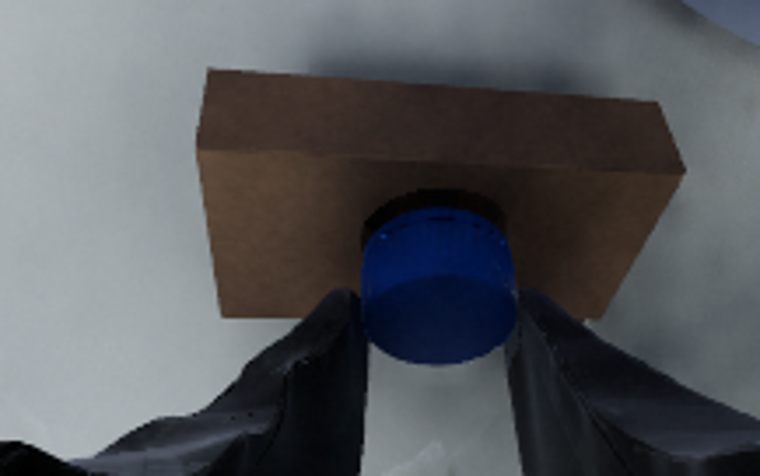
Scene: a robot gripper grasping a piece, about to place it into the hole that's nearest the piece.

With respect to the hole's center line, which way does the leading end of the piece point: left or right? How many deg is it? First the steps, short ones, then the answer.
Leading end at [437, 261]
10 mm back along its center line: [439, 301]
If it were straight, that would be at [442, 303]
The difference has a component of 2.8 px left
At about 5.34 px/mm, that's 2.8 / 5.34 = 0.5 mm
Its rear end leans asin(0.5 / 10) = 3° that way, so its leading end points right
=> right, 3°
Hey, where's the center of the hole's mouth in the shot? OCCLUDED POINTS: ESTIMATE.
[436, 240]
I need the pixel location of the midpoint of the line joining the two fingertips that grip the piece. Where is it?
[438, 272]
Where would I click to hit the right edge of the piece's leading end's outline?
[511, 256]
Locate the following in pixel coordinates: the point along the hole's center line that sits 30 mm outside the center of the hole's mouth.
[450, 373]
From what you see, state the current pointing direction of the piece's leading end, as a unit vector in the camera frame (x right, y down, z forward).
[-0.05, -0.74, 0.67]
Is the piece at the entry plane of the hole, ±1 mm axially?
no
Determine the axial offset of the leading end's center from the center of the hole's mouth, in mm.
4.9 mm
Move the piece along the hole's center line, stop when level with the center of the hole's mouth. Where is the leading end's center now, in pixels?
[435, 242]
